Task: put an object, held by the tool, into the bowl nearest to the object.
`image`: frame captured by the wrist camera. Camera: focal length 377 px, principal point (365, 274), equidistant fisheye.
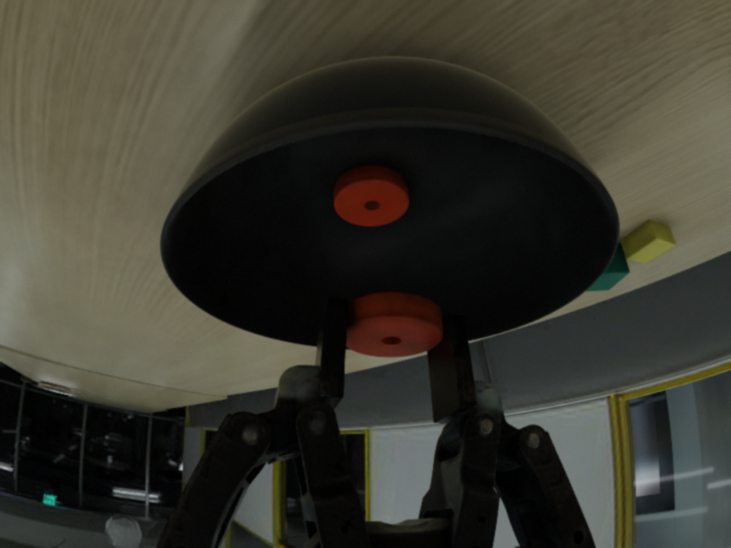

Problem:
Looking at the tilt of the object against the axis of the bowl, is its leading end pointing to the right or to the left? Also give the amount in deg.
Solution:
1° right
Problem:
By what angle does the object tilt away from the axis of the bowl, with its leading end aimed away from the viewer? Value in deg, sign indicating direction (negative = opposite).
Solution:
7
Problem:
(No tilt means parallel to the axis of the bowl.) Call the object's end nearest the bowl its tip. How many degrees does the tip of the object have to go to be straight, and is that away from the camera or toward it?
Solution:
7°, toward the camera
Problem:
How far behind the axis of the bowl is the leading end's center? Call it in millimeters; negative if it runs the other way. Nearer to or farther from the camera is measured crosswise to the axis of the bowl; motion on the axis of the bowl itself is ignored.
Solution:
-1.5
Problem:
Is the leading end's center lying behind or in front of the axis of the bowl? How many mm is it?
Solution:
1.5 mm in front
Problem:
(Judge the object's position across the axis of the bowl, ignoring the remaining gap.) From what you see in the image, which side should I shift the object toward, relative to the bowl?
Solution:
The right
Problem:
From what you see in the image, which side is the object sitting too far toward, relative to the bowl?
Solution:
The left
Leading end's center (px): (391, 315)
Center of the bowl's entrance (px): (392, 295)
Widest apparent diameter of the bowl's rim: 450 px
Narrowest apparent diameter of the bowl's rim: 219 px
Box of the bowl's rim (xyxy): [165, 130, 614, 349]
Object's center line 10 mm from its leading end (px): (391, 340)
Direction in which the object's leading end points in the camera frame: [0.02, -0.84, 0.54]
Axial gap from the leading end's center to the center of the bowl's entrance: 8.2 mm
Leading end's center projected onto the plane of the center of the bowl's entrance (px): (390, 294)
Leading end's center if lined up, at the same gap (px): (393, 316)
